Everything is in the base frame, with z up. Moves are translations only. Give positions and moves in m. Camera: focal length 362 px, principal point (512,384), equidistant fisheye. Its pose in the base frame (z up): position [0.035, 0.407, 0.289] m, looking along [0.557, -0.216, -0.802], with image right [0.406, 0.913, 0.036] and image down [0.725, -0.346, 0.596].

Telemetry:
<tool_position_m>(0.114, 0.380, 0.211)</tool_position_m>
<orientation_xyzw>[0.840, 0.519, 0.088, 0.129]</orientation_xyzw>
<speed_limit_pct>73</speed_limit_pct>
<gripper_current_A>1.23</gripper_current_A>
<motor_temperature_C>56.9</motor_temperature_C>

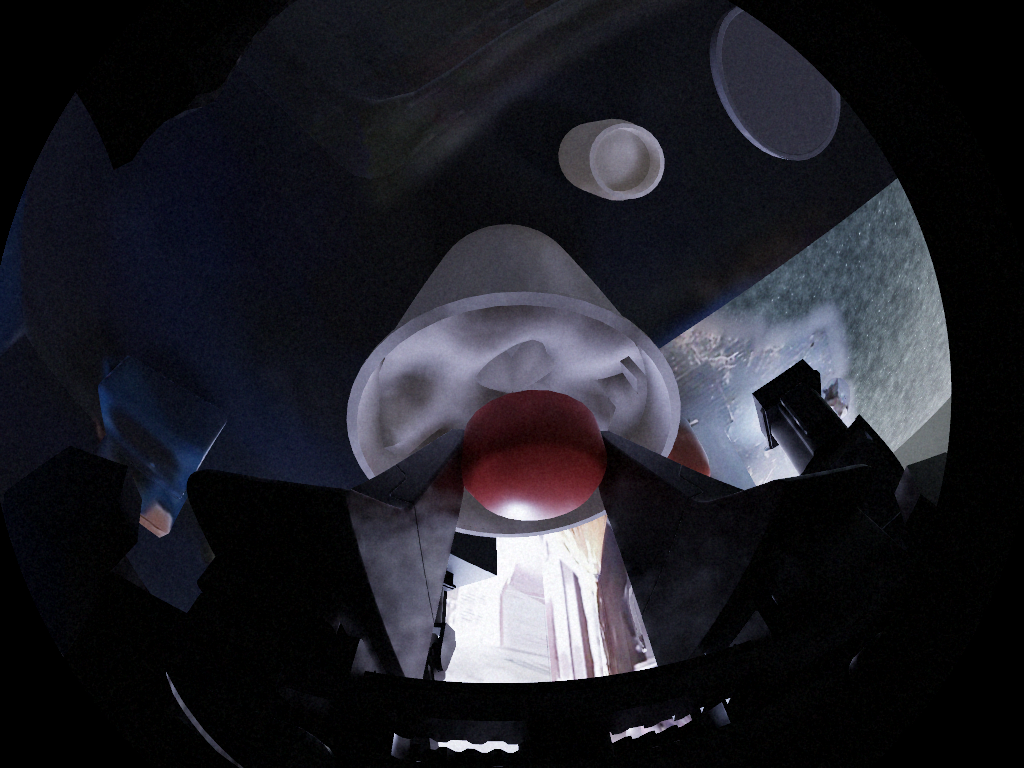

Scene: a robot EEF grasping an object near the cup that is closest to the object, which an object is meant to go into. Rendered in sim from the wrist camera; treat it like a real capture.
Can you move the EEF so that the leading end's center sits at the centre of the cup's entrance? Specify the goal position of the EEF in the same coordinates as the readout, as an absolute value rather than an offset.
(0.120, 0.372, 0.207)
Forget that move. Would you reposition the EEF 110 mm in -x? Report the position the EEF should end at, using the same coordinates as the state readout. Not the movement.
(0.004, 0.380, 0.211)
